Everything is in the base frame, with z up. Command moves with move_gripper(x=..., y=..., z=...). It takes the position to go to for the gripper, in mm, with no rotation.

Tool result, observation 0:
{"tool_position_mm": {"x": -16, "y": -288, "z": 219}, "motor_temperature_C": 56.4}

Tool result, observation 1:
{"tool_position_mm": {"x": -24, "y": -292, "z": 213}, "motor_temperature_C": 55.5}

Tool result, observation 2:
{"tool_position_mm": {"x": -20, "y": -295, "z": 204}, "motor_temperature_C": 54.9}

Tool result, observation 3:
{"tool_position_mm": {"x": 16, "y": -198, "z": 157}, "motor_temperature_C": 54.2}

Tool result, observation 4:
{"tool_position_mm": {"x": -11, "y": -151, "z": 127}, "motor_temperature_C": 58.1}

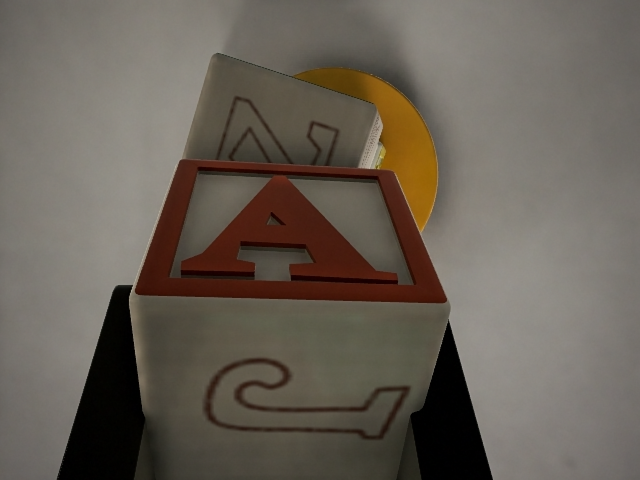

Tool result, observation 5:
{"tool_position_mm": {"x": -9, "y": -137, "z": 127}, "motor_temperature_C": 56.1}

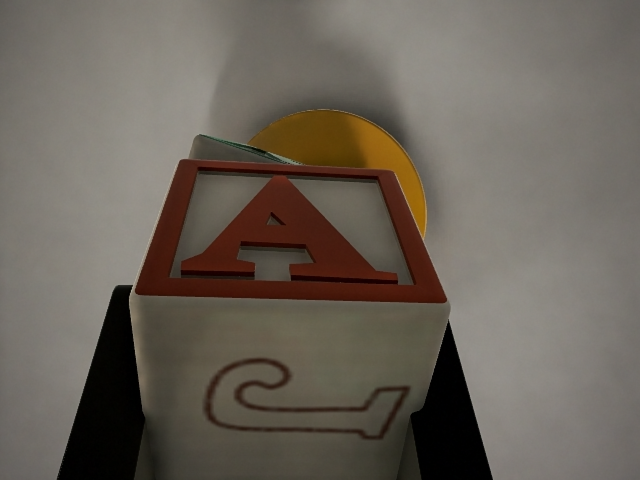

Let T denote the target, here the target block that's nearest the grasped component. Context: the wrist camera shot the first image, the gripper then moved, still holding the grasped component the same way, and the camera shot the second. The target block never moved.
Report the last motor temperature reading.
56.1 C
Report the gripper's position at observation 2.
{"x": -20, "y": -295, "z": 204}
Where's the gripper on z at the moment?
127
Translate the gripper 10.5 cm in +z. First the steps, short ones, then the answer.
Now at {"x": -9, "y": -137, "z": 127}
Move by {"x": 0, "y": 0, "z": 105}
x: -9 + 0 = -9
y: -137 + 0 = -137
z: 127 + 105 = 232
Answer: move_gripper(x=-9, y=-137, z=232)
